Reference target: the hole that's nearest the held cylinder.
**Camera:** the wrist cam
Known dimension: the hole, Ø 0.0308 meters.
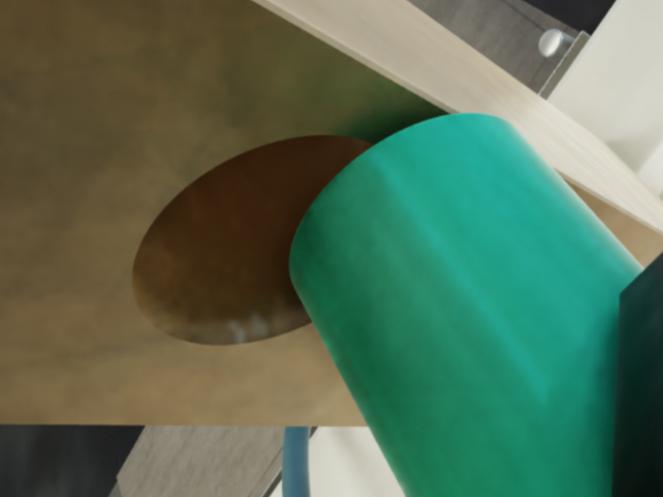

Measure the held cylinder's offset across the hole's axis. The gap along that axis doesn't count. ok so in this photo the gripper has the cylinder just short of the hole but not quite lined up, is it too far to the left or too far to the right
too far to the right
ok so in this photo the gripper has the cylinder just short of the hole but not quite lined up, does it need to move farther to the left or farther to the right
farther to the left
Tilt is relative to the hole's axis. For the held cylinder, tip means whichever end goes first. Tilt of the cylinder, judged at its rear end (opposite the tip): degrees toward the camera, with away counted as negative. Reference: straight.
-3°
